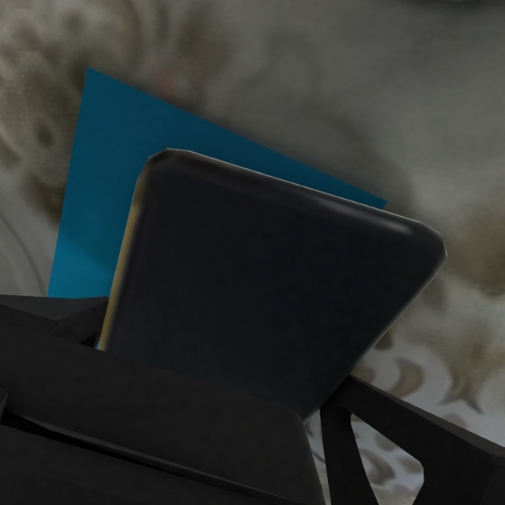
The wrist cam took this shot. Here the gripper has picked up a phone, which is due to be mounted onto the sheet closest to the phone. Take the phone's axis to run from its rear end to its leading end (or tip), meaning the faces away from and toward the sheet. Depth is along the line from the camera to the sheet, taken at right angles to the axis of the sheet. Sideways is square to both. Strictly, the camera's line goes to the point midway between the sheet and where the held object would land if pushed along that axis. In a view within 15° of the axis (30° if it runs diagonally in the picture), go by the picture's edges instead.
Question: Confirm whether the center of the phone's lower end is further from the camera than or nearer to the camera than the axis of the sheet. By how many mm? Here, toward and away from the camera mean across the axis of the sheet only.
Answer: Further, 4 mm
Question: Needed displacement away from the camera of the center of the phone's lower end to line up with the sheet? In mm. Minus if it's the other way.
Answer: -4
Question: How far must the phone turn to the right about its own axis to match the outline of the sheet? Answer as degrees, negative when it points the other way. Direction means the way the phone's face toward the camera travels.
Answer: 1
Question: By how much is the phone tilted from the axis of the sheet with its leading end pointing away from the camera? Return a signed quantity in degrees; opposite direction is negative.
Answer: -4
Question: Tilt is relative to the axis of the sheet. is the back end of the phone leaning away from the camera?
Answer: yes
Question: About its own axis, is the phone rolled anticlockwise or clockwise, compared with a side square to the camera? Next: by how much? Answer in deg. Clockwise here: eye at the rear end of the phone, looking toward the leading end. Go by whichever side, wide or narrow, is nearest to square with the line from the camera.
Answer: Clockwise, 11°
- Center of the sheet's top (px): [167, 297]
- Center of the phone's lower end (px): [213, 362]
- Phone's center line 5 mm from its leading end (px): [212, 374]
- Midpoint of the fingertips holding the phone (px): [217, 348]
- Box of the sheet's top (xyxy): [32, 65, 390, 462]
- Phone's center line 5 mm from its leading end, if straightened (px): [209, 372]
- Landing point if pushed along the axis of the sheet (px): [224, 338]
